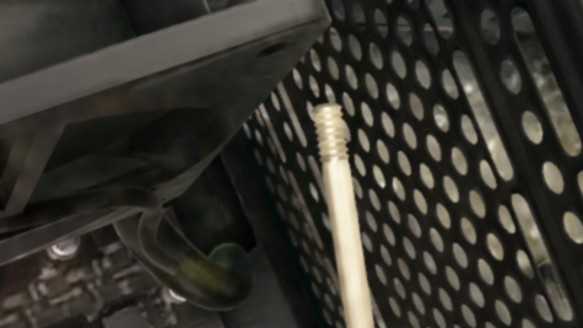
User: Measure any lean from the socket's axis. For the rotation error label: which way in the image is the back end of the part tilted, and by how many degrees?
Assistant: Left, 14°
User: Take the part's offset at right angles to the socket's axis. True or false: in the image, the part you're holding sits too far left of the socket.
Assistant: False
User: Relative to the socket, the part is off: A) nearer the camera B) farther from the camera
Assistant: A
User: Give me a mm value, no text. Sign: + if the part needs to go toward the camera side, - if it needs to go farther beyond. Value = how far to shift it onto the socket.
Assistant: -1
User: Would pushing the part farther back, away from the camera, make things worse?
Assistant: No
